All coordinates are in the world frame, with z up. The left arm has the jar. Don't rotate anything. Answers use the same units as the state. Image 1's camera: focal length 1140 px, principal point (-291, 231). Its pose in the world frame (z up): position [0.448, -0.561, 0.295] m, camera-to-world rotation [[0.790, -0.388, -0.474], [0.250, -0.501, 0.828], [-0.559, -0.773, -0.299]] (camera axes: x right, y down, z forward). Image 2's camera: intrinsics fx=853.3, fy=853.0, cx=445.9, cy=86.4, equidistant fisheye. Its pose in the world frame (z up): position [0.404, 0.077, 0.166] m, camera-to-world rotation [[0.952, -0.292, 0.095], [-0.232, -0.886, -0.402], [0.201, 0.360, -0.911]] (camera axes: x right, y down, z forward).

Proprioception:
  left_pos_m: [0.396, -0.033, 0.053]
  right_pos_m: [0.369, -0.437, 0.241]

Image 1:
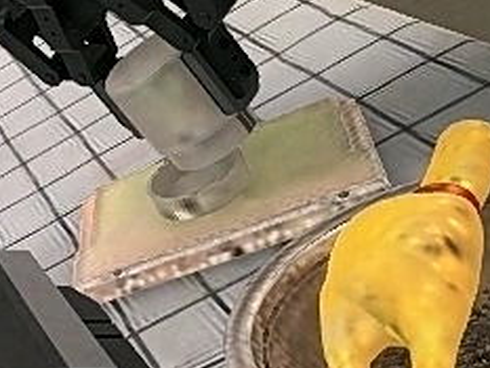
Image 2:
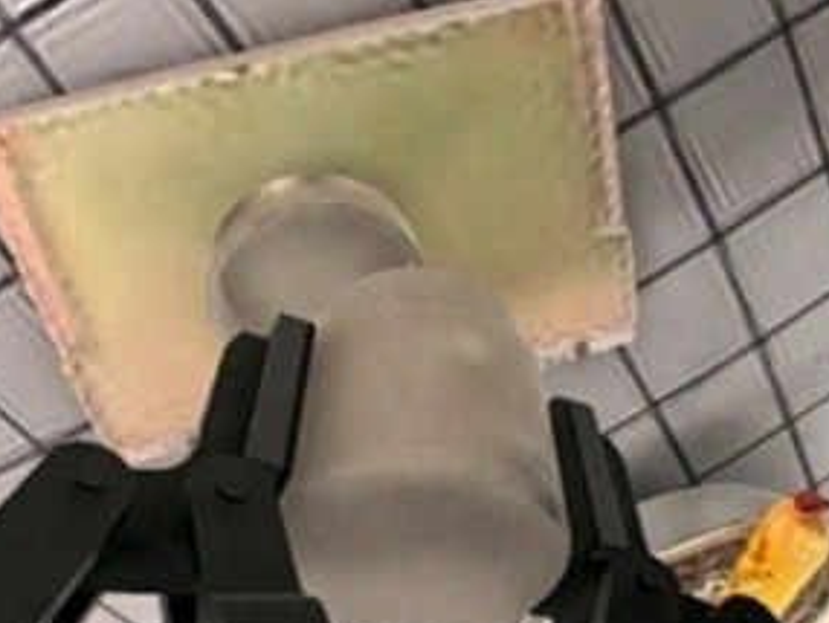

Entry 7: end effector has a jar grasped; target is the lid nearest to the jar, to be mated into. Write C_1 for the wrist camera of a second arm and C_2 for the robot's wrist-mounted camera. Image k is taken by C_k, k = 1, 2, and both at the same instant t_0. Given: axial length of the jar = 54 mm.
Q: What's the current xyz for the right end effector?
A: [0.369, -0.437, 0.241]
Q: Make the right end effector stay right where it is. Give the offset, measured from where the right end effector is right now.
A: [0.000, 0.000, 0.000]
